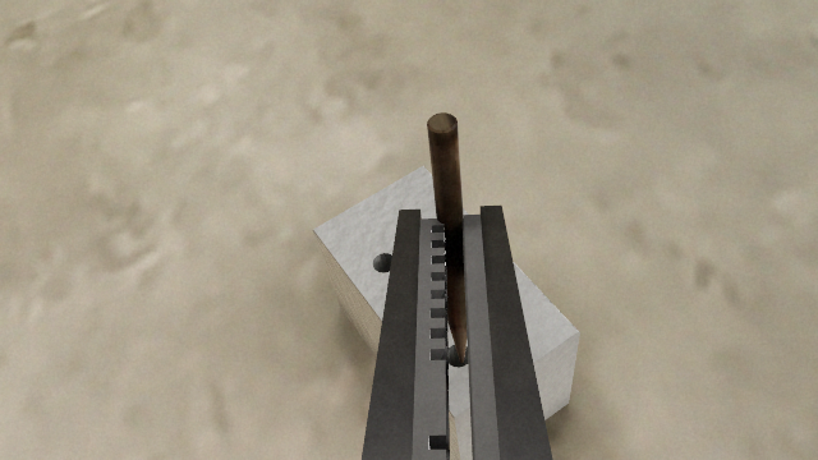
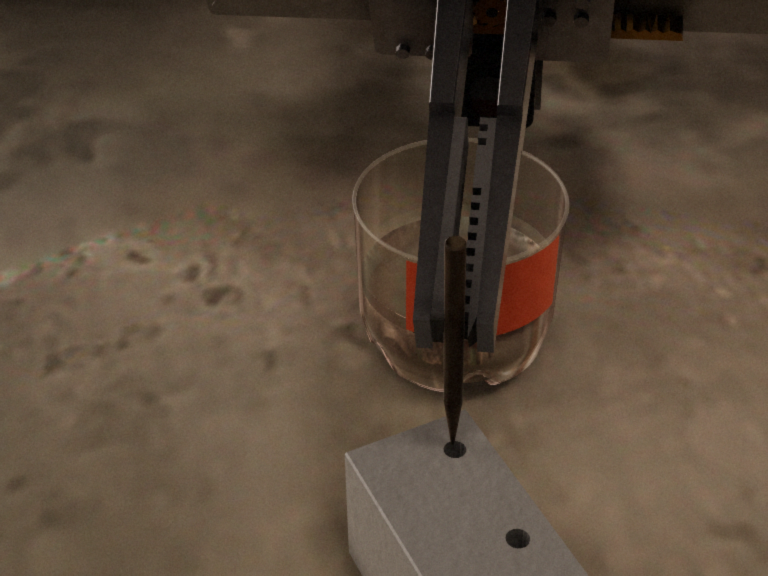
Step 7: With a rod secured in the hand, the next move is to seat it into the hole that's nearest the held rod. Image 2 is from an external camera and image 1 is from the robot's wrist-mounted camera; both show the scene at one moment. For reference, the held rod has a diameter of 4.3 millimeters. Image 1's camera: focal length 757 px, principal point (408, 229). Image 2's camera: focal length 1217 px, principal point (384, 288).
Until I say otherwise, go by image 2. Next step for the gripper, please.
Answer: Swing the rod's tail end 5° away from the viewer, pivoting on its leading end. Shift the rod 0.6 mm to the right and 1.6 mm toward the viewer. Then slide it straight in.
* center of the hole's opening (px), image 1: (458, 355)
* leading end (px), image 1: (462, 361)
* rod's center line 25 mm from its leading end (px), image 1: (456, 289)
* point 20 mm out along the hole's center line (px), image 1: (452, 307)
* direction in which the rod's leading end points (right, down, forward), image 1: [0.10, 0.65, 0.75]
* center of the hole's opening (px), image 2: (454, 449)
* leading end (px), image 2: (452, 443)
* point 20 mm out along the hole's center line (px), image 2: (457, 389)
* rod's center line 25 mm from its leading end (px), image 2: (453, 374)
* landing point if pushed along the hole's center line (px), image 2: (452, 444)
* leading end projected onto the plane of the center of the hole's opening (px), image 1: (462, 362)
